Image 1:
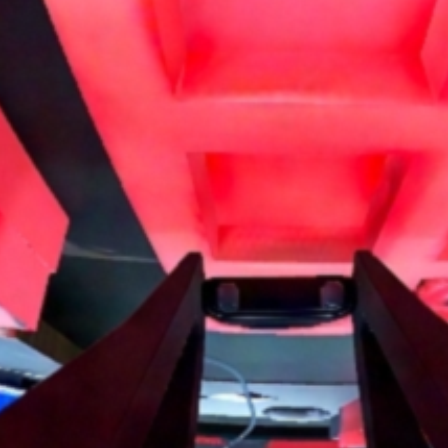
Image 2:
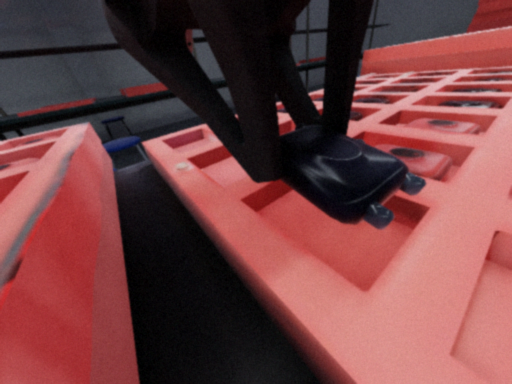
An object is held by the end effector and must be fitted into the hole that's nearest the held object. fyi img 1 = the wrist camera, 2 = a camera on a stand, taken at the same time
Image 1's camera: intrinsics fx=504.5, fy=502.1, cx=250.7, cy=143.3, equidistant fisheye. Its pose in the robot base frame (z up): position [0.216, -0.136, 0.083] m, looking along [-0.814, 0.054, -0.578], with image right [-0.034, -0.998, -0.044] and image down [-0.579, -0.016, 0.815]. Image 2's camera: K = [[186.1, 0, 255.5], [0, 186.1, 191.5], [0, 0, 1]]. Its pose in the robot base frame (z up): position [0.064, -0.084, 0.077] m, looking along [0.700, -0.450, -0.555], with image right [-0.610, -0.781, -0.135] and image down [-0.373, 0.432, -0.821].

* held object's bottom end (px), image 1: (277, 286)
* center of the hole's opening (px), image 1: (294, 218)
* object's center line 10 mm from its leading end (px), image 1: (278, 326)
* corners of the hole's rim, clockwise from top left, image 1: (183, 149), (415, 153), (368, 262), (212, 260)
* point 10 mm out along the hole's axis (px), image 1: (294, 254)
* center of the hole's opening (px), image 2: (323, 203)
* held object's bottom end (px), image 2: (325, 173)
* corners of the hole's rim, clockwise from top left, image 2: (238, 200), (304, 164), (432, 207), (365, 295)
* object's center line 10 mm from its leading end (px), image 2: (334, 148)
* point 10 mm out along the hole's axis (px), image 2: (324, 184)
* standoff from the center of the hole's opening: 18 mm
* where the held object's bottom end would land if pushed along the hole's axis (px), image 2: (322, 210)
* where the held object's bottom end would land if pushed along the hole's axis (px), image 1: (279, 222)
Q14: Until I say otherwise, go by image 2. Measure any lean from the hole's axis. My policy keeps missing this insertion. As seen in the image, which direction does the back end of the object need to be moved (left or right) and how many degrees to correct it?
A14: Left, 12 degrees
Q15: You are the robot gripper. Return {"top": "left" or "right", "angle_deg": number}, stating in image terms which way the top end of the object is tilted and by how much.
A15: {"top": "right", "angle_deg": 12}
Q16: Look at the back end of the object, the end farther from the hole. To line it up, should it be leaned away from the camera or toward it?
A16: Away
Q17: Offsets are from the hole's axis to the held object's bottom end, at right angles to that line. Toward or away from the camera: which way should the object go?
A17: Away from the camera
